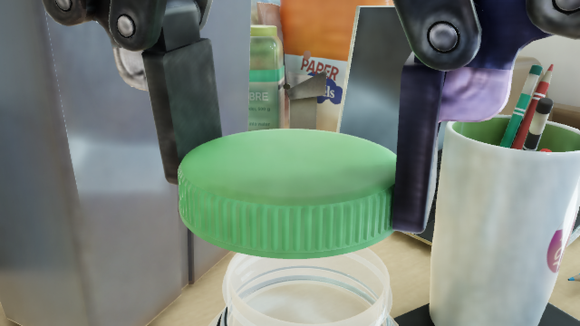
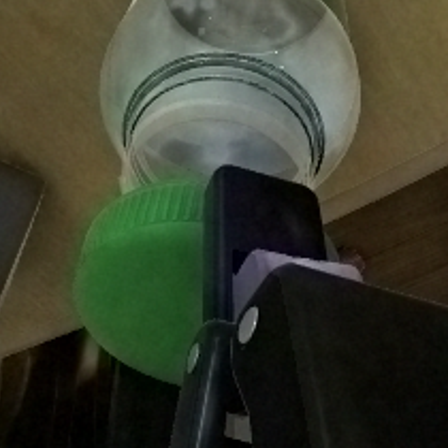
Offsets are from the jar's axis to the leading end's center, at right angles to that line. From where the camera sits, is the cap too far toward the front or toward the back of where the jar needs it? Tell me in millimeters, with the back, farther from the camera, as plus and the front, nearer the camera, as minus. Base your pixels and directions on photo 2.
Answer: +5 mm

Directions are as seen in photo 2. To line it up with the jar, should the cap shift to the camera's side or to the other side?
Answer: the camera's side

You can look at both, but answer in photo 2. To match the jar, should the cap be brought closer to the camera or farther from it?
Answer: Closer

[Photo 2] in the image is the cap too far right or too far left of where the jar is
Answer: too far right

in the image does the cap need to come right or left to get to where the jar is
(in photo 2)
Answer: left
